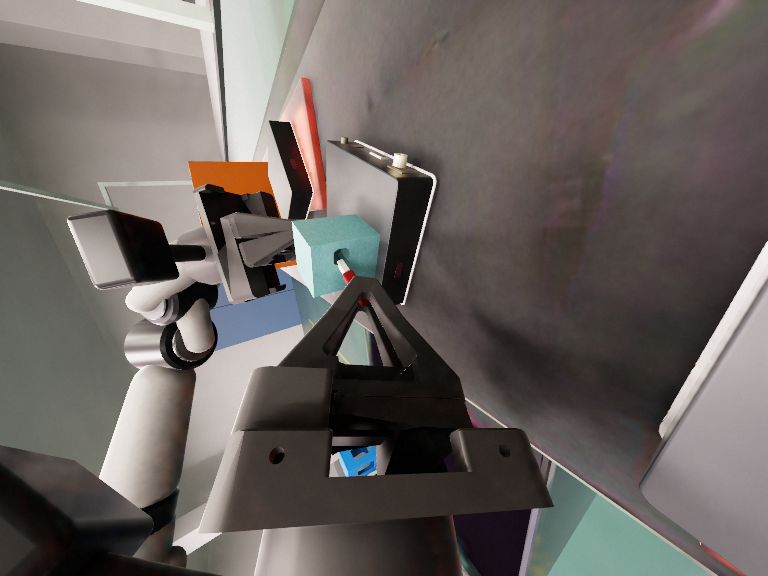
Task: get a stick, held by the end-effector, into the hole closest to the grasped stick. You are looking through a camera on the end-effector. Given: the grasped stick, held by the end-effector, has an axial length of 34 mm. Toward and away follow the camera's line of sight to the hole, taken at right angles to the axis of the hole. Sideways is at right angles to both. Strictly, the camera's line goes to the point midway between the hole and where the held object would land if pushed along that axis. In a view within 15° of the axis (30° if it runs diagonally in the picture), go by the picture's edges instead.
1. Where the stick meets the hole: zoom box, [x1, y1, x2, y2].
[290, 220, 390, 320]
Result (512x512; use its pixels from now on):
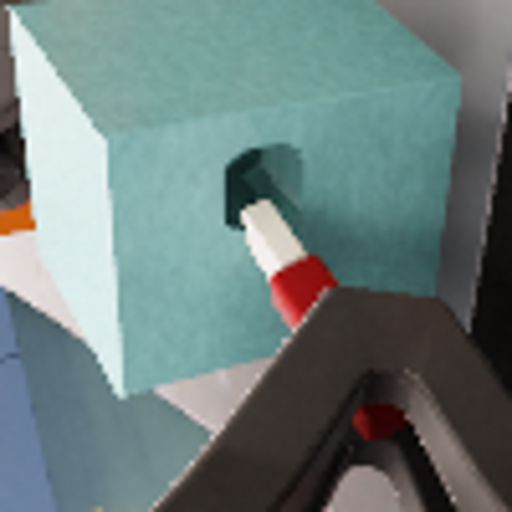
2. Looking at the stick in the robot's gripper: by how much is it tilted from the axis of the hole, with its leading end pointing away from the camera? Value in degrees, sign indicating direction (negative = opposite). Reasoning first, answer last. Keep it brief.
If it were straight, the stick would be seen about 41° from end-on
It's seen about 50° from end-on
Its rear end leans 50 - 41 = 9° away from the camera, so its leading end points toward the camera
So: -9
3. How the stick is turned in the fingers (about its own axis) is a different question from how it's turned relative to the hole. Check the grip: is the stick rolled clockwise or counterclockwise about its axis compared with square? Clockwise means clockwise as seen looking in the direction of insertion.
Counterclockwise
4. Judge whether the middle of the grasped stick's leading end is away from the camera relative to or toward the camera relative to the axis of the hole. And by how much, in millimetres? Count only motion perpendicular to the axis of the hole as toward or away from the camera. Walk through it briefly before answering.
Leading end at (258, 224), hole at (264, 188)
Gap along the axis ≈ 1.2 mm
Pushed straight in, it lands at (254, 219)
Its miss has a component of 18.4 px away from the camera
Scale that way ≈ 6.3 px/mm
Offset = 18.4 / 6.3 = 2.9 mm
So: Away, 2.9 mm
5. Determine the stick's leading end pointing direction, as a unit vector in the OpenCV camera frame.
[-0.53, -0.69, 0.49]
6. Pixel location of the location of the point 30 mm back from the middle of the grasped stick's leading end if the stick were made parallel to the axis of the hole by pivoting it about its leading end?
(371, 366)
